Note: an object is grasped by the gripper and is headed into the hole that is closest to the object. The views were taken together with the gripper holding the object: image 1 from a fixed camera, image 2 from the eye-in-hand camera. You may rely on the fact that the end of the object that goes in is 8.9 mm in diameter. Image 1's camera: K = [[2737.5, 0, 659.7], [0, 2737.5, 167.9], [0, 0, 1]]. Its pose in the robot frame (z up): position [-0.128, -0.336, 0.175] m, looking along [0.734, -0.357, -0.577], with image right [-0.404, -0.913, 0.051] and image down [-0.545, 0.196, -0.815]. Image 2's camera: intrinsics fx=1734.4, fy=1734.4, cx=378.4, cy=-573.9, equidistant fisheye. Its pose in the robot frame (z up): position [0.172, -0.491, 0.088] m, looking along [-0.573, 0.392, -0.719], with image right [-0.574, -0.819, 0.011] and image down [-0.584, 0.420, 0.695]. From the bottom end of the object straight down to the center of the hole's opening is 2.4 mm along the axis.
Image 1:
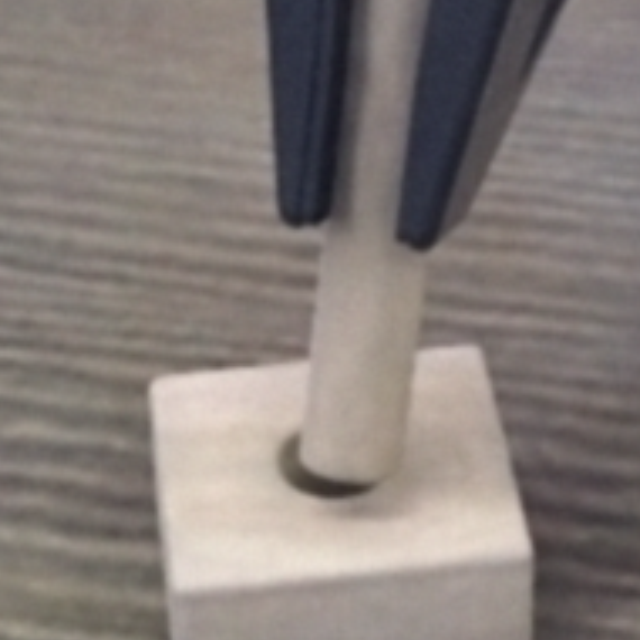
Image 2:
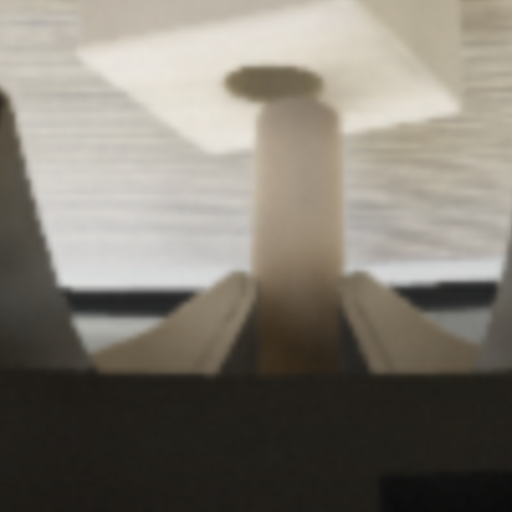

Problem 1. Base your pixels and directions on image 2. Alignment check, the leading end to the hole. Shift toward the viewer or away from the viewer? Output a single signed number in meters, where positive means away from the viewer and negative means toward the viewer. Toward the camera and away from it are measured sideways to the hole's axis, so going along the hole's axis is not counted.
-0.0034
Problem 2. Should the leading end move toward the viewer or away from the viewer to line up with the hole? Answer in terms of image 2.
toward
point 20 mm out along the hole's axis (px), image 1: (331, 274)
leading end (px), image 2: (298, 122)
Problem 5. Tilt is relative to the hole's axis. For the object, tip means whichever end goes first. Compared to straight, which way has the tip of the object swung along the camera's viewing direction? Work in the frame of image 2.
Away from the camera
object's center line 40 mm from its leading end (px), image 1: (401, 10)
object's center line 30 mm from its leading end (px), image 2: (296, 357)
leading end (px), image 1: (350, 466)
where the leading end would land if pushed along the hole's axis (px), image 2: (298, 101)
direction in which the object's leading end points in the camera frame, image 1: [-0.13, 0.96, 0.25]
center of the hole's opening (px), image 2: (273, 87)
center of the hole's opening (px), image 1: (336, 456)
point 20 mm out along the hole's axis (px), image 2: (269, 273)
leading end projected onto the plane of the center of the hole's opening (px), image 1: (350, 487)
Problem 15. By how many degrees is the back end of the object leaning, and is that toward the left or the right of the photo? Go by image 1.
7.1°, toward the right.
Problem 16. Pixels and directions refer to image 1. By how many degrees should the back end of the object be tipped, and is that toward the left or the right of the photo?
7.1°, toward the left.
